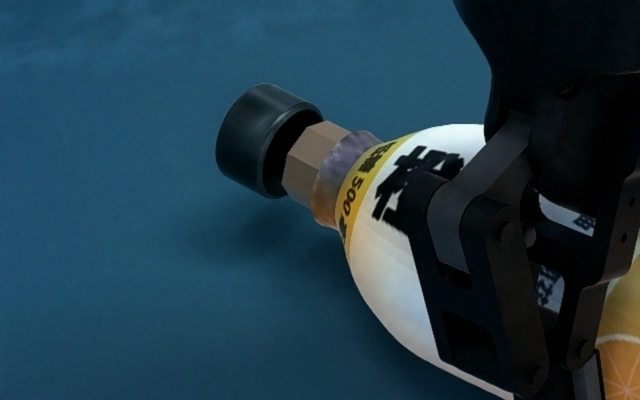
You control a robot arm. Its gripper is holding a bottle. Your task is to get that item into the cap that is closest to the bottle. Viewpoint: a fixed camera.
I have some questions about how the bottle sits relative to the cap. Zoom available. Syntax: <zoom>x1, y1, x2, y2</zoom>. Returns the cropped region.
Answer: <zoom>210, 60, 430, 280</zoom>
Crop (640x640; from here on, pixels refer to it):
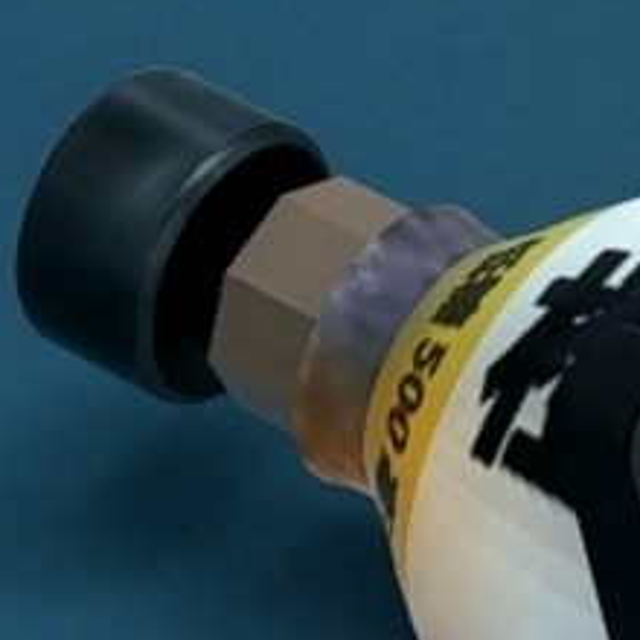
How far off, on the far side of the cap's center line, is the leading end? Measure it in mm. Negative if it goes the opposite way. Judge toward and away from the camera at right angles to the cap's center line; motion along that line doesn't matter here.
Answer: 2.1
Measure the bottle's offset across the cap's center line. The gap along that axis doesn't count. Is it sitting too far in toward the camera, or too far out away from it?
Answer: Too far out away from it
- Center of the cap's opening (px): (241, 270)
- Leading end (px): (289, 291)
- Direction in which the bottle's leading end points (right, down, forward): [-0.76, -0.40, 0.50]
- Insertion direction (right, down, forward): [-0.77, -0.40, 0.50]
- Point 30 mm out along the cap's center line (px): (482, 394)
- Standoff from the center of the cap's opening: 4.7 mm
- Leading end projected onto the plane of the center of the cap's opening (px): (252, 272)
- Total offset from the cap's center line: 2.1 mm
